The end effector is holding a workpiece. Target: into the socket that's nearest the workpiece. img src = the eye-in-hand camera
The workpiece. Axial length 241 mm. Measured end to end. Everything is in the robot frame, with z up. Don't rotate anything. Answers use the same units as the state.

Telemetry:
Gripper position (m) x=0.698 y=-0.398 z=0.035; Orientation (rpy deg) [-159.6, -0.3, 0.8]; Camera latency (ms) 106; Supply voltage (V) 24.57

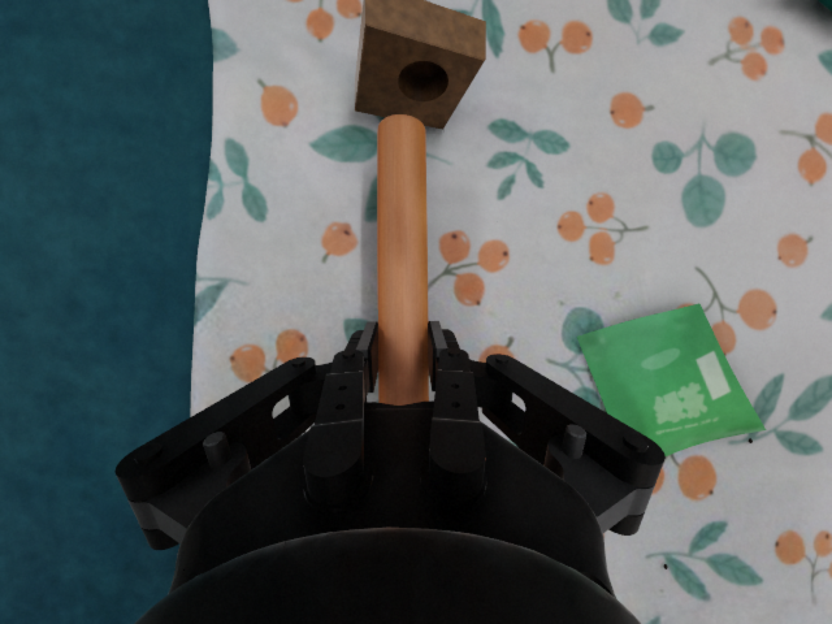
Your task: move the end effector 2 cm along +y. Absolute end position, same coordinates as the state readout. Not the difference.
x=0.698 y=-0.378 z=0.035
